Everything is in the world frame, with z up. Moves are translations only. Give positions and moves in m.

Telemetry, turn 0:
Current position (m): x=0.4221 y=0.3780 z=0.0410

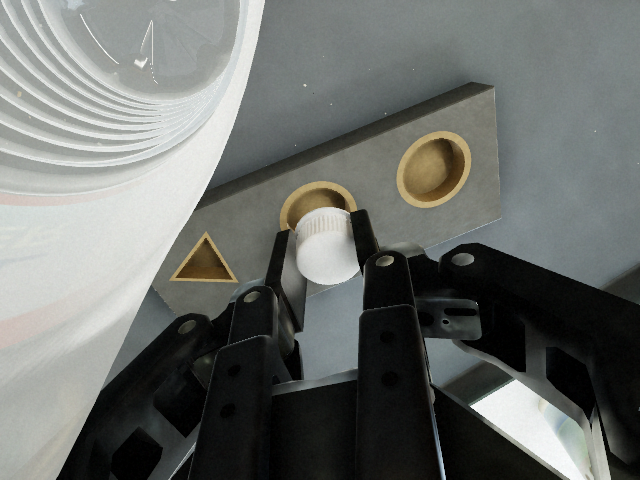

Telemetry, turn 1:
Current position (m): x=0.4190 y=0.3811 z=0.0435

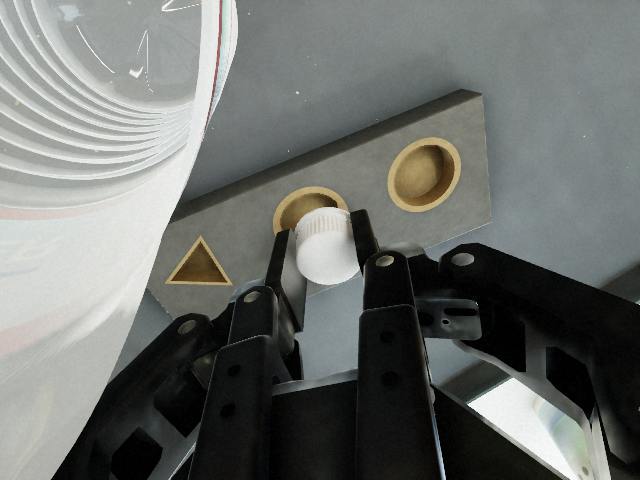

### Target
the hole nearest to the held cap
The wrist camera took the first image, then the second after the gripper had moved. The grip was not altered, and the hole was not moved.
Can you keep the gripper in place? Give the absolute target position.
x=0.4190 y=0.3811 z=0.0435

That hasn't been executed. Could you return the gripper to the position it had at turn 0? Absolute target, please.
x=0.4221 y=0.3780 z=0.0410
